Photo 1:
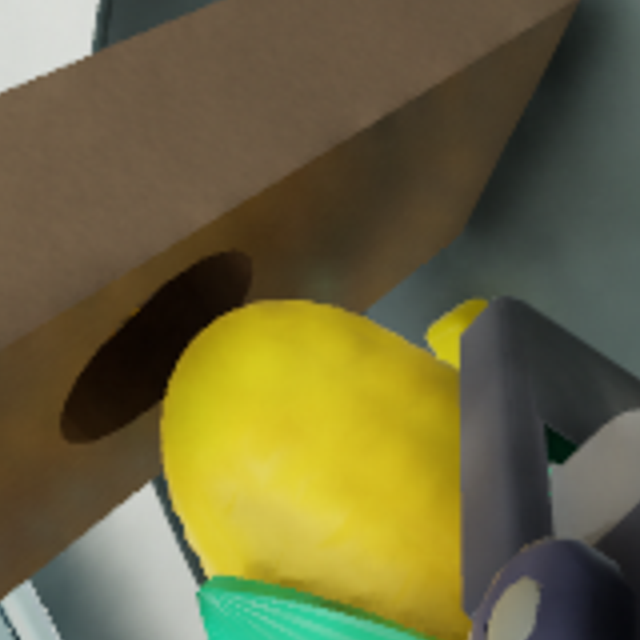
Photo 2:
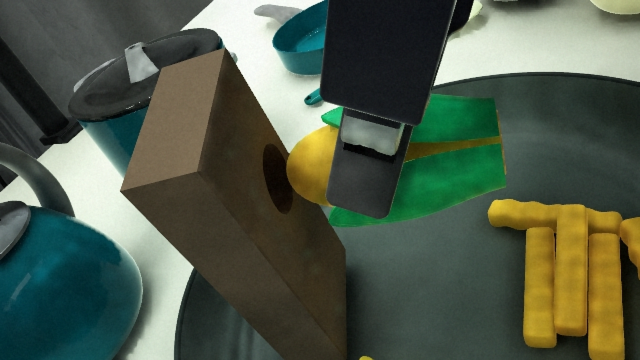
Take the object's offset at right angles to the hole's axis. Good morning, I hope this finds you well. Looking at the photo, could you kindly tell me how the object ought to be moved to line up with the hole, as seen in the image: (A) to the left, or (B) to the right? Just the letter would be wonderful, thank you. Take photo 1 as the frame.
A

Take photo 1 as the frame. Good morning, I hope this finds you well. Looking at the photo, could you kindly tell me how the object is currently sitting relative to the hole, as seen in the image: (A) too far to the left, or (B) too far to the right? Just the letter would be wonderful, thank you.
B

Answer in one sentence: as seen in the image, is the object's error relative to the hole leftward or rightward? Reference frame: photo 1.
Its error is rightward.

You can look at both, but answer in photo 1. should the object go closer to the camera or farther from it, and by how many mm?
farther from the camera, 2 mm

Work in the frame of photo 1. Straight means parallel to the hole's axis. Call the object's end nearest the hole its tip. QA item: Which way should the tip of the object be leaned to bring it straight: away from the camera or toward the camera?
The tip should be leaned 4° away from the camera.
